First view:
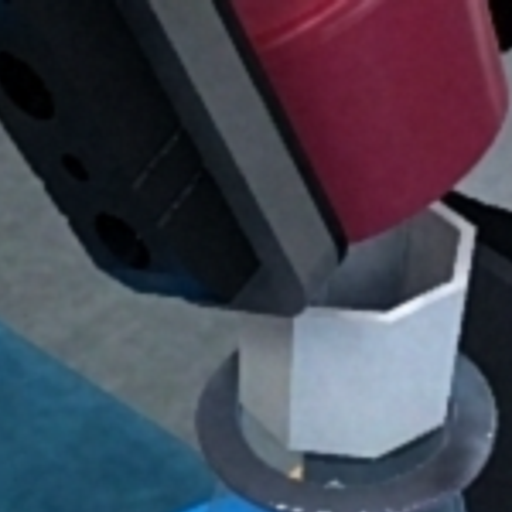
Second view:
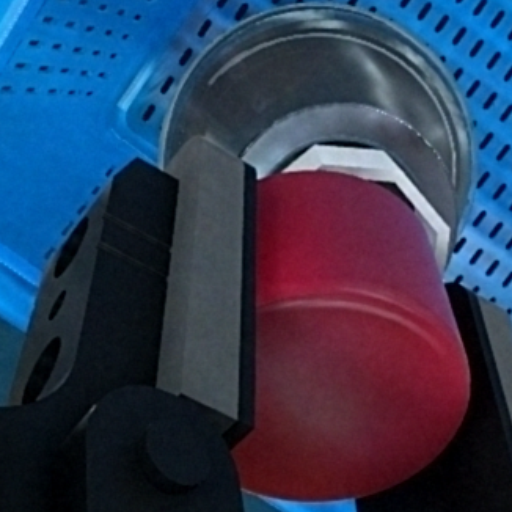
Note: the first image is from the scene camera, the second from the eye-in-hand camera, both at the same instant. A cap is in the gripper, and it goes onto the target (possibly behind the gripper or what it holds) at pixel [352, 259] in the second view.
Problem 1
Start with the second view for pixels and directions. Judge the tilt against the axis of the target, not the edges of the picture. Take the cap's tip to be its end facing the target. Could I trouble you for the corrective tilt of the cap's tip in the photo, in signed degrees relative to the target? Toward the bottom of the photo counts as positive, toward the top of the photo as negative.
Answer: +22°

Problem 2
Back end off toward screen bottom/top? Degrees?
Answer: Toward screen bottom, 22°

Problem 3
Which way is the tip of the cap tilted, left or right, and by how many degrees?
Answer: Left, 2 degrees

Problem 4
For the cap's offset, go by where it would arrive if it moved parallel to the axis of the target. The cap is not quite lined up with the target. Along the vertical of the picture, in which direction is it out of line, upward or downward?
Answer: Downward

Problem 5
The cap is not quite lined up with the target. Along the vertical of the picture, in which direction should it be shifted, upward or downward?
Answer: Upward

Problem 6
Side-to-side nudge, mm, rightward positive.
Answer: 6.0 mm
